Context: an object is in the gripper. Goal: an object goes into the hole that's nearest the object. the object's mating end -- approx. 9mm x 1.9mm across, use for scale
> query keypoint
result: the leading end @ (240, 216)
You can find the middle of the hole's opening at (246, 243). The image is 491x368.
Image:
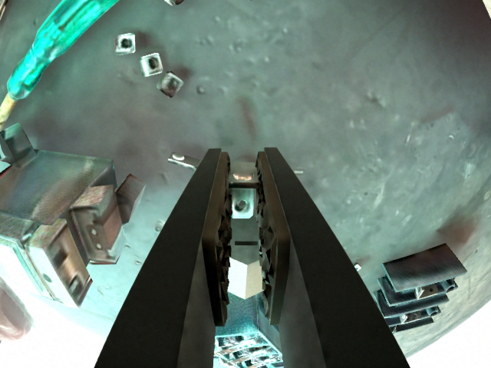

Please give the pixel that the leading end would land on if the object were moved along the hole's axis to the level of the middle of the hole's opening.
(239, 243)
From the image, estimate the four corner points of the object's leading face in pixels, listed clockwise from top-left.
(229, 215), (252, 215), (252, 218), (229, 218)
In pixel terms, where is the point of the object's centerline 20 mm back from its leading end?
(242, 168)
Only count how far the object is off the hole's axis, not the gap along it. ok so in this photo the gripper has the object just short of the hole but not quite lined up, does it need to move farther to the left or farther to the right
farther to the right
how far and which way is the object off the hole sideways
3 mm left
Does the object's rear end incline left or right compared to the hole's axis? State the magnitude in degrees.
0°
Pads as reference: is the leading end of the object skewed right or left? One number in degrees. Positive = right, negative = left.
-3
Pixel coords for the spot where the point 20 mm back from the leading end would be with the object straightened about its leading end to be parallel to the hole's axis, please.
(242, 169)
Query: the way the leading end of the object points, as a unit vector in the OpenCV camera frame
[-0.04, 0.88, 0.47]
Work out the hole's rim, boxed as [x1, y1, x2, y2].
[234, 241, 258, 245]
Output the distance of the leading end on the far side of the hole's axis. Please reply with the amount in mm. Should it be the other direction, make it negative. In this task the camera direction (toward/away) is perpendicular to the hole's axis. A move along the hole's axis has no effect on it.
0
